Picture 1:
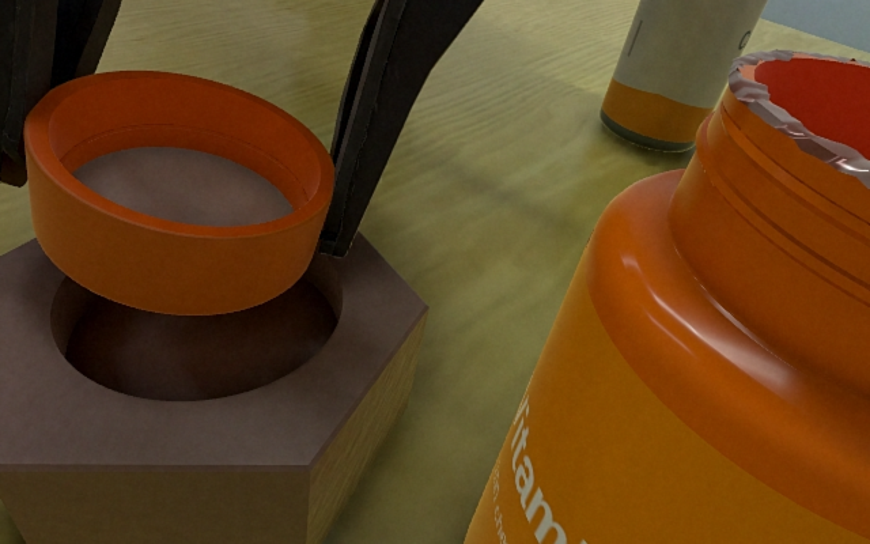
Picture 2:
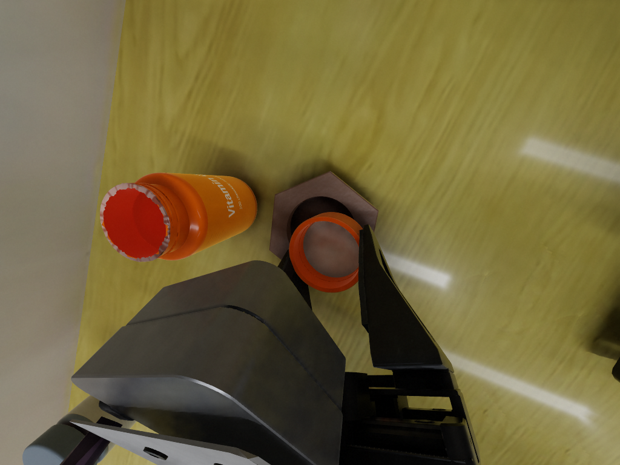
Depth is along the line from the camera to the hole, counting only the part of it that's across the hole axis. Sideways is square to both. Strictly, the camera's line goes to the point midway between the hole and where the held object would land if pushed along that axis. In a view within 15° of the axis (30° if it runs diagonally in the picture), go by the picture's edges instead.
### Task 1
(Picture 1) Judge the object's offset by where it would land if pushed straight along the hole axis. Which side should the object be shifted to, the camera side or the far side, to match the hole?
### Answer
The camera side, 13 mm.
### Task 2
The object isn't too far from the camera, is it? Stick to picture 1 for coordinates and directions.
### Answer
Yes, it is.
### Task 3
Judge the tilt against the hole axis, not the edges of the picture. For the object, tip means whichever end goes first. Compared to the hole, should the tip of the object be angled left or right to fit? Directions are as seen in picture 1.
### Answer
Right.
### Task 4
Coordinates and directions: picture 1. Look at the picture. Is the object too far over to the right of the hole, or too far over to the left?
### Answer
left
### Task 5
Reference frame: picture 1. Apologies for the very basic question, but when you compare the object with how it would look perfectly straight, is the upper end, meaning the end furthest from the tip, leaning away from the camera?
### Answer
No
